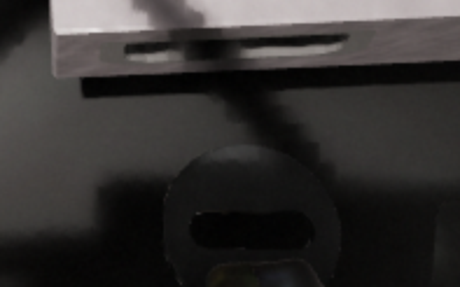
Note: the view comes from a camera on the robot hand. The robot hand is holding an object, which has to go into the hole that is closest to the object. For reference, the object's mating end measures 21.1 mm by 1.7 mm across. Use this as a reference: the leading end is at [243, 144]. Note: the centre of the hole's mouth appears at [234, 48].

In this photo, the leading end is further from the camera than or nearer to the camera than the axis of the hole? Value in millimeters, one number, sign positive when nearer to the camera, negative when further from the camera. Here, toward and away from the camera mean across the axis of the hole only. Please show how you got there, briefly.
Leading end at [243, 144], hole at [234, 48]
Gap along the axis ≈ 11.2 mm
Pushed straight in, it lands at [235, 55]
Its miss has a component of 6.8 px further from the camera
Scale that way ≈ 2.84 px/mm
Offset = 6.8 / 2.84 = 2.4 mm
So: -2.4

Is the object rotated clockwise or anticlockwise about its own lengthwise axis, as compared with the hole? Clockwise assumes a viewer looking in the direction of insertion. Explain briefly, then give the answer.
Across its leading end, its midline runs from [199, 143] to [286, 144]
Matched to the hole, that would run from [198, 145] to [288, 142]
So it's rolled about 8° clockwise
So: clockwise

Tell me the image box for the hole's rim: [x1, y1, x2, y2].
[123, 33, 347, 61]

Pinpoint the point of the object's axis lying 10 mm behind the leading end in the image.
[249, 225]

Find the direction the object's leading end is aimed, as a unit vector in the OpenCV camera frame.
[-0.01, -0.95, 0.30]

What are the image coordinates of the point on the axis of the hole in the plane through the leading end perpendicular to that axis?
[241, 138]

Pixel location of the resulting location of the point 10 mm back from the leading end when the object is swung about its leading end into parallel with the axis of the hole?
[250, 226]

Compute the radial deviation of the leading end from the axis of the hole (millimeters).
2.4
